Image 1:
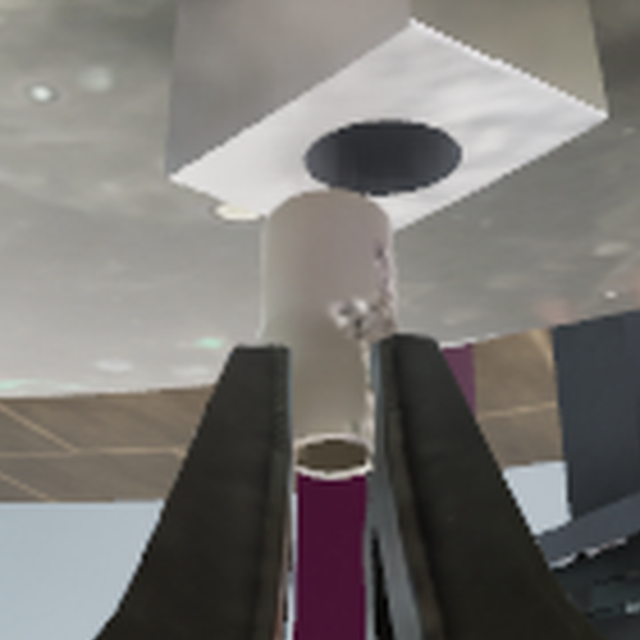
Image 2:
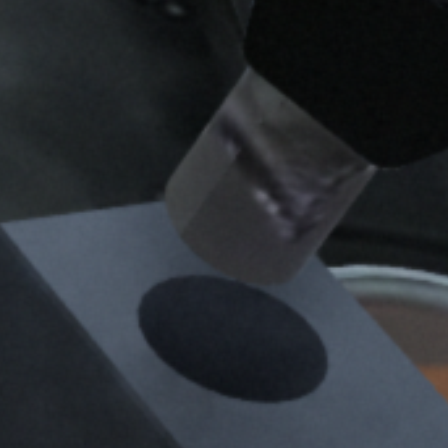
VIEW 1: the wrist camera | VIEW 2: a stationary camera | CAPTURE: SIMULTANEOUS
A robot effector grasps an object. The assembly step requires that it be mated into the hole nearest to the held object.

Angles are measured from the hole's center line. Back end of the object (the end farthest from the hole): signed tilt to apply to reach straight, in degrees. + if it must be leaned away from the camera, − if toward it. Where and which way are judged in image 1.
13°
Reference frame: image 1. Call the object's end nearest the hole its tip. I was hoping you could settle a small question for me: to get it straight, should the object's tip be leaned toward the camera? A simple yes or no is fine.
Yes
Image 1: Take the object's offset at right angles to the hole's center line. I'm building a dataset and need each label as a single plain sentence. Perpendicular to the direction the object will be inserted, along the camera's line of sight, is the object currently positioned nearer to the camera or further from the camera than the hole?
It is positioned further from the camera.
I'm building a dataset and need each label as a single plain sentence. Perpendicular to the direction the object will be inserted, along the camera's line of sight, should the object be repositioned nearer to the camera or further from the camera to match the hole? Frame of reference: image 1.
It should be repositioned nearer to the camera.
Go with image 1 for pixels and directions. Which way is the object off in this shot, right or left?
It's off to the left.
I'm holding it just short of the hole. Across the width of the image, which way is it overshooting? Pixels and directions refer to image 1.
To the left.
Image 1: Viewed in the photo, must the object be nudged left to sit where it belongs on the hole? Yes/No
No
